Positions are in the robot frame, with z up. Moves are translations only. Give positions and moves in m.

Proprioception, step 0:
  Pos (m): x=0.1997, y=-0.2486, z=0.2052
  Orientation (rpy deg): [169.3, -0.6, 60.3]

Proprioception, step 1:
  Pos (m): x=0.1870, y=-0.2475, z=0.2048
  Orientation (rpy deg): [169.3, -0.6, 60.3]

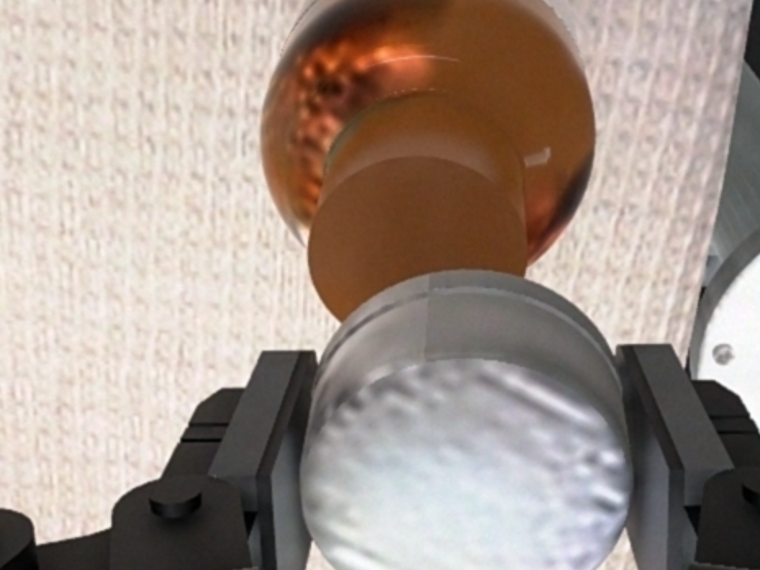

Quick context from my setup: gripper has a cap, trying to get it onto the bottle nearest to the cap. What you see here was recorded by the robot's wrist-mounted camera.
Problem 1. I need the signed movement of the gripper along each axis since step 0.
x=-0.0127, y=0.0011, z=-0.0004

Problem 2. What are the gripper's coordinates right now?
x=0.1870, y=-0.2475, z=0.2048

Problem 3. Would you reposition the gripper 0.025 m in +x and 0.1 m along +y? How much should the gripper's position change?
x=0.0250, y=0.1000, z=0.0000

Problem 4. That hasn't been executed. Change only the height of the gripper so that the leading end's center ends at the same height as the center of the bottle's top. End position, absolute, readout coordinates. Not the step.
x=0.1870, y=-0.2475, z=0.1741
